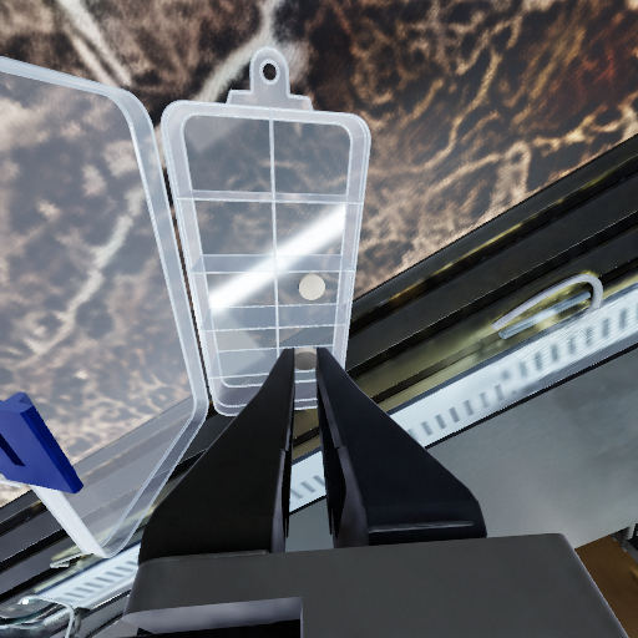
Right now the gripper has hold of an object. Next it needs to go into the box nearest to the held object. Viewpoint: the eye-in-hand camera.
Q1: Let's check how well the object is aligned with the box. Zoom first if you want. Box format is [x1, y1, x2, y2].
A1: [210, 260, 370, 420]
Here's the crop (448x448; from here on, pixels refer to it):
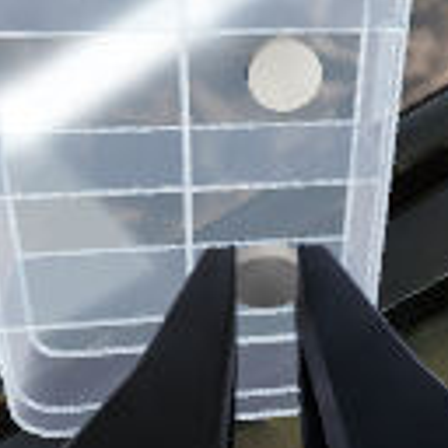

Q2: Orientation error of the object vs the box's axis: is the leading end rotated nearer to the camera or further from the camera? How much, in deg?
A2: 10.9° nearer

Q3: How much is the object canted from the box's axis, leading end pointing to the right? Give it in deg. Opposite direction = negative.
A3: 6.7

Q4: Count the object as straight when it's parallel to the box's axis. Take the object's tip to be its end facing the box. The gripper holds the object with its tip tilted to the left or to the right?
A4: The tip is tilted to the right.

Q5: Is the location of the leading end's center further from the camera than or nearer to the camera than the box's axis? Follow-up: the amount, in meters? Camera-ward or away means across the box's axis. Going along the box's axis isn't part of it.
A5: 0.003 m nearer

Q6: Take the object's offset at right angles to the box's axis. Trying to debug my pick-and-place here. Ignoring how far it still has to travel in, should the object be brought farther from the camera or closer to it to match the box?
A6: Farther

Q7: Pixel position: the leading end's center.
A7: [265, 263]

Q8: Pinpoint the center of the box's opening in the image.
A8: [287, 250]

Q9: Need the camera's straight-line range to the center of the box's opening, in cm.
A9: 12.9 cm

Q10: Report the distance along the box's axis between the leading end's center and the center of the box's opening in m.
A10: 0.006 m

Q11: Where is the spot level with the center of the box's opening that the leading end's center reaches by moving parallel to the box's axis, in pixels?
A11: [260, 240]
